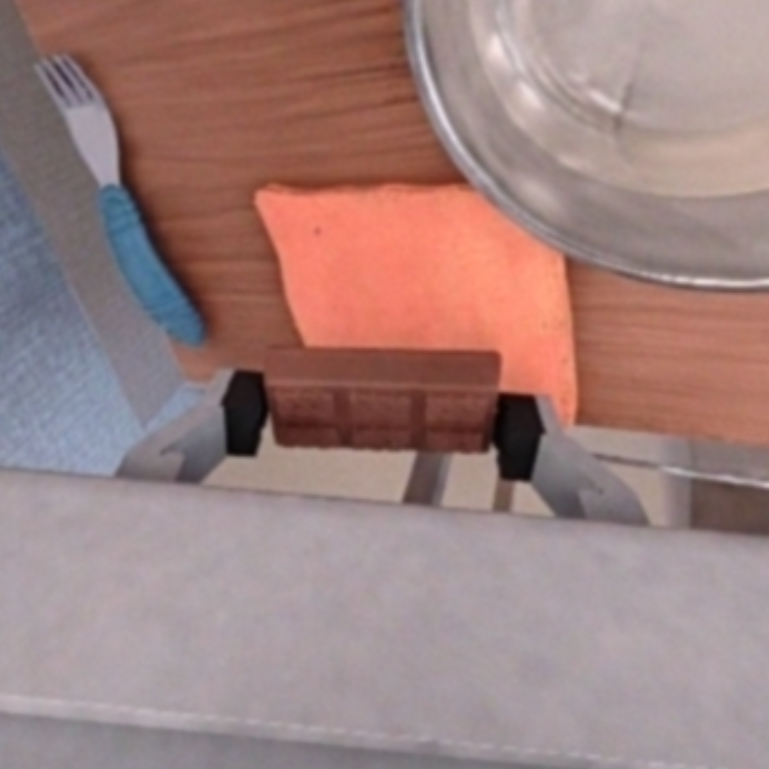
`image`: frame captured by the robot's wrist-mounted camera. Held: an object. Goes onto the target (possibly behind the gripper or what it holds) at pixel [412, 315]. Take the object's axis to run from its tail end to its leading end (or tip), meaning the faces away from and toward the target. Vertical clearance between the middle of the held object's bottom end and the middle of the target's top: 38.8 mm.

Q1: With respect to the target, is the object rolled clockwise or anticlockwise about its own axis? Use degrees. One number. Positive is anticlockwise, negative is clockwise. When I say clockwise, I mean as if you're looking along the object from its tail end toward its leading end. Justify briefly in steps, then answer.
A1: Across its leading end, its midline runs from [270, 386] to [496, 393]
Matched to the target, that would run from [275, 402] to [496, 376]
So it's rolled about 12° clockwise
Answer: -12
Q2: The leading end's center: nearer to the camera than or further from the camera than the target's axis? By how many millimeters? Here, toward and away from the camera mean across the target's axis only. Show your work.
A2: Leading end at [381, 389], target at [412, 315]
Gap along the axis ≈ 38.8 mm
Pushed straight on, it lands at [415, 311]
Its miss has a component of 4.8 px nearer to the camera
Scale that way ≈ 2.1 px/mm
Offset = 4.8 / 2.1 = 2.3 mm
Answer: Nearer, 2.3 mm
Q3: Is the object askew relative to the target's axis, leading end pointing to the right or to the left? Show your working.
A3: Leading end at [381, 389]
10 mm back along its center line: [380, 417]
If it were straight, that would be at [370, 415]
The difference has a component of 9.8 px to the right
At about 3.56 px/mm, that's 9.8 / 3.56 = 2.8 mm
Its tail end leans asin(2.8 / 10) = 16° that way, so its leading end points to the left
Answer: Left
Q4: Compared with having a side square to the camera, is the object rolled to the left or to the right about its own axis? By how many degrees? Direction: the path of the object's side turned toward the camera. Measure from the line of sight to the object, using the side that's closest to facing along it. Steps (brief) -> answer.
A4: Across its leading end, its midline runs from [270, 386] to [496, 393]
Square to the camera, that would run from [269, 383] to [495, 396]
So it's rolled about 3° to the left
Answer: Left, 3°
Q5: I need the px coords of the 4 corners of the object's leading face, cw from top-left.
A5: [263, 344], [502, 350], [491, 431], [276, 424]
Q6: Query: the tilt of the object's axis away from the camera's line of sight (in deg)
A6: 49°
